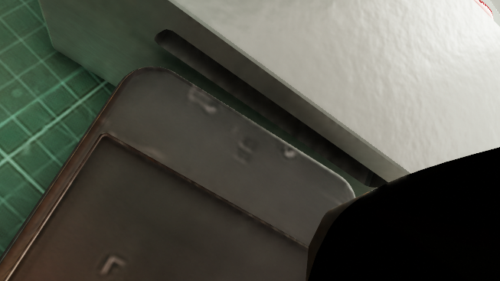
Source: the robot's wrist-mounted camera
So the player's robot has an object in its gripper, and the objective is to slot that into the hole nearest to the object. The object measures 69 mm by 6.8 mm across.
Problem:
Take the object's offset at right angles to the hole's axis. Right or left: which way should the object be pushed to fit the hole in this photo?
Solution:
It should be pushed to the right.
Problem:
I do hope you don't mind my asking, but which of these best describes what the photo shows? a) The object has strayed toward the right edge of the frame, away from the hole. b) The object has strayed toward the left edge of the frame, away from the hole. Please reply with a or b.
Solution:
b
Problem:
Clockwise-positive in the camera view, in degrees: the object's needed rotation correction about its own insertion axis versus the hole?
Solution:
5°
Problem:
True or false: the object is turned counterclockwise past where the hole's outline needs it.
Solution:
True
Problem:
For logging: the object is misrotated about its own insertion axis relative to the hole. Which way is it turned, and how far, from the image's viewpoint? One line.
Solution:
counterclockwise 5 degrees
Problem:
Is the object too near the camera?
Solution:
No
